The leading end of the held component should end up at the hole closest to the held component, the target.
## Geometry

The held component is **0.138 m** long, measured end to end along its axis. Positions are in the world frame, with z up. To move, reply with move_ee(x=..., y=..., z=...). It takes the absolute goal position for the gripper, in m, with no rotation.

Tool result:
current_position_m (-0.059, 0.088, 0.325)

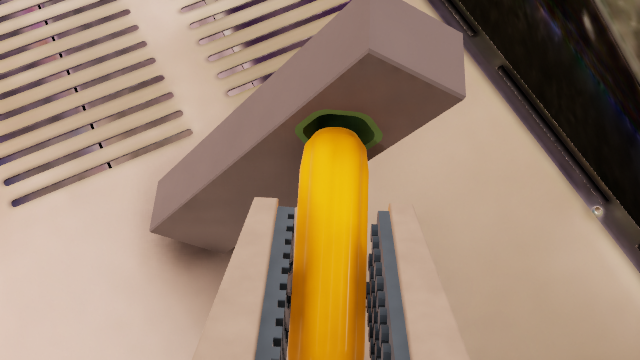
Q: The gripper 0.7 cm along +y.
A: move_ee(x=-0.059, y=0.095, z=0.325)
